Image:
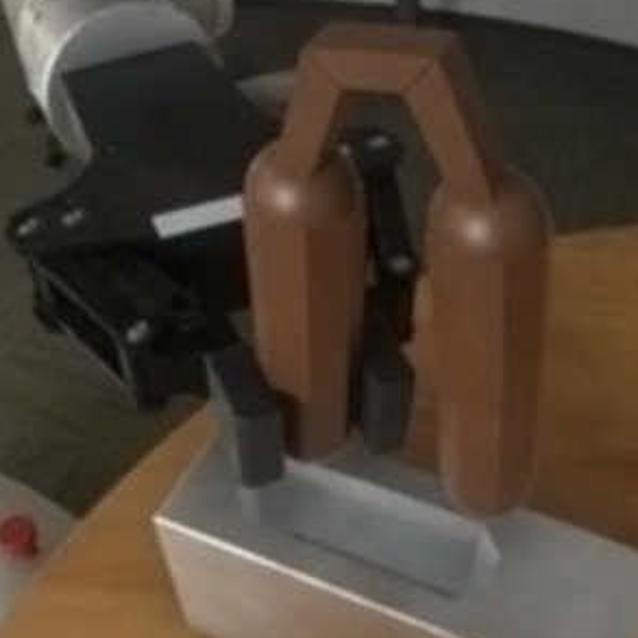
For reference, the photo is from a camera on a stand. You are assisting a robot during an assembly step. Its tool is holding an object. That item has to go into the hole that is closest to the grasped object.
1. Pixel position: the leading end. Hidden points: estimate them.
[396, 473]

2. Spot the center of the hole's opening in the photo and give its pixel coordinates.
[364, 522]

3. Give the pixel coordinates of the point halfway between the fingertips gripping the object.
[326, 427]

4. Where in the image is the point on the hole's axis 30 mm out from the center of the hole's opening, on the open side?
[367, 408]

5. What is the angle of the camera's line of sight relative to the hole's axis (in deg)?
36°

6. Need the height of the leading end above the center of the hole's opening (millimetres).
7 mm

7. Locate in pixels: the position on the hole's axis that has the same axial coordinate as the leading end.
[365, 499]

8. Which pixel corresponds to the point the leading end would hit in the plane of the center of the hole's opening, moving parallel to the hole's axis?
[395, 496]

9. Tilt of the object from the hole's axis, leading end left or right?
Right

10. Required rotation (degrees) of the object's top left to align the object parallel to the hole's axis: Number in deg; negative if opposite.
-2

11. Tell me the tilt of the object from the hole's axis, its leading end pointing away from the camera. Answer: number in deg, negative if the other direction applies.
1

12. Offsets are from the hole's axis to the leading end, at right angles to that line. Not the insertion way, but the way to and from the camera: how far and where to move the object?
6 mm closer to the camera

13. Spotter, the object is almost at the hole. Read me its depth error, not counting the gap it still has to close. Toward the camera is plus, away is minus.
-6 mm

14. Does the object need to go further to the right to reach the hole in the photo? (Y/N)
N

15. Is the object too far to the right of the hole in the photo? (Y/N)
Y

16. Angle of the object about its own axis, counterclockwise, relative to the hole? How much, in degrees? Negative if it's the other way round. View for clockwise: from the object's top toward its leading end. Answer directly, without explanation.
2

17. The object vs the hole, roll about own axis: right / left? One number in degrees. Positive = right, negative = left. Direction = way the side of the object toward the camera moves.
2
